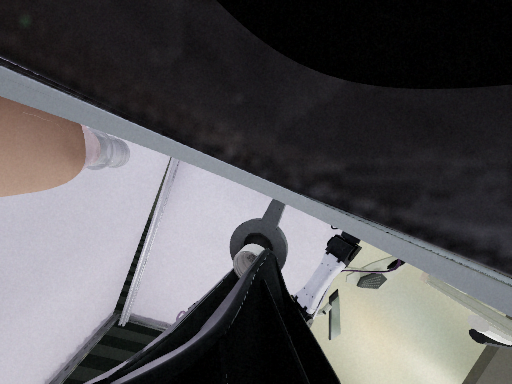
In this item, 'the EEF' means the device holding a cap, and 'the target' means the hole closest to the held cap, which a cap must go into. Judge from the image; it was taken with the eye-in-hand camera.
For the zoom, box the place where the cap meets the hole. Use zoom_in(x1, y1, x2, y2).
zoom_in(210, 220, 310, 320)
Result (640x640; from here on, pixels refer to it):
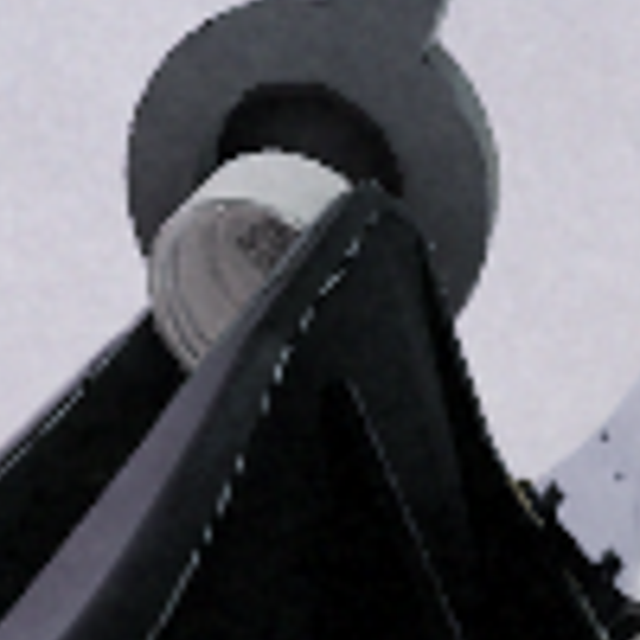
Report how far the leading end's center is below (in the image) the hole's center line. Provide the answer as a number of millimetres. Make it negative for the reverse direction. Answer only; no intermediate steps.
+4.6
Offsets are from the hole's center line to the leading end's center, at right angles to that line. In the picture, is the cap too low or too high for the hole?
It's too low in the picture.
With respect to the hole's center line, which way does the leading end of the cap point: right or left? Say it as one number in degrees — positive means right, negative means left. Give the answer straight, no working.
+3
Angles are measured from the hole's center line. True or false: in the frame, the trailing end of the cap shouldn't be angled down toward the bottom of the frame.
True
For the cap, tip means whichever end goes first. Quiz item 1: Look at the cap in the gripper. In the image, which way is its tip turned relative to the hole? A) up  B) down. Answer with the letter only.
A
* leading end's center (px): (291, 246)
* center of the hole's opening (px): (296, 191)
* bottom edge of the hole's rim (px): (296, 302)
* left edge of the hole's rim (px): (195, 180)
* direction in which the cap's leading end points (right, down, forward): [0.35, -0.18, 0.92]
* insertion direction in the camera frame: [0.30, 0.03, 0.95]
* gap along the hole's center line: 8.6 mm
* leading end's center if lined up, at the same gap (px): (277, 210)
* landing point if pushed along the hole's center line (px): (309, 224)
